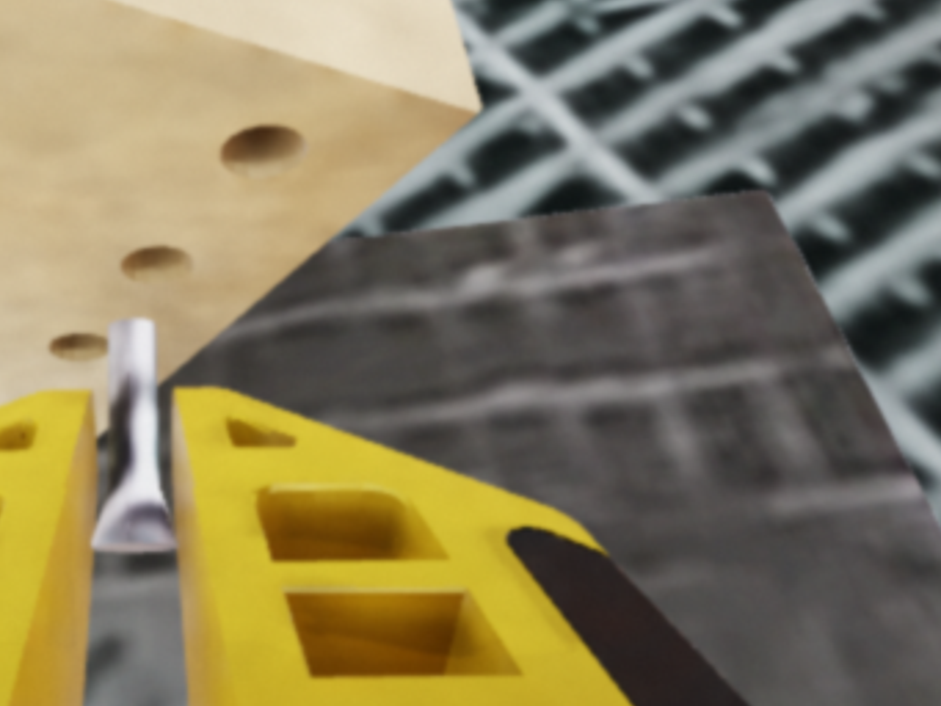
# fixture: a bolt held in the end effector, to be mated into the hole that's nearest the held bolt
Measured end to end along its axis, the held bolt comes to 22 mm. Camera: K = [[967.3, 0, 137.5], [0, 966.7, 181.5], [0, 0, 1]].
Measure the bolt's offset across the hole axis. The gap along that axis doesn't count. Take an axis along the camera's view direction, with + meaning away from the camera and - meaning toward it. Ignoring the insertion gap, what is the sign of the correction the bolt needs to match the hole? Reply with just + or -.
-
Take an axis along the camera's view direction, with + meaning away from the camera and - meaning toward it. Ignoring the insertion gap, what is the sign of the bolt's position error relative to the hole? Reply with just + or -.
+
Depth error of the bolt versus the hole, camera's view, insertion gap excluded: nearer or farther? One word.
farther
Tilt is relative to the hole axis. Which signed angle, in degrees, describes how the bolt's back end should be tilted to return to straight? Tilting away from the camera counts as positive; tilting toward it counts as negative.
-8°
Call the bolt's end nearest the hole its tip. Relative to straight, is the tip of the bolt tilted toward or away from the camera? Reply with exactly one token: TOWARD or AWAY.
TOWARD
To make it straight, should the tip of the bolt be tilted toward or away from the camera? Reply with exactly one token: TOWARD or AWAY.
AWAY
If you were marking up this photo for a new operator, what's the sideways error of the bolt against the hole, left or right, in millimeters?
Left, 2.9 mm
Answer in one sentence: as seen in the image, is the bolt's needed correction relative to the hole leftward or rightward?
Its needed correction is rightward.
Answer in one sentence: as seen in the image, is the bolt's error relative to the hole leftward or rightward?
Its error is leftward.
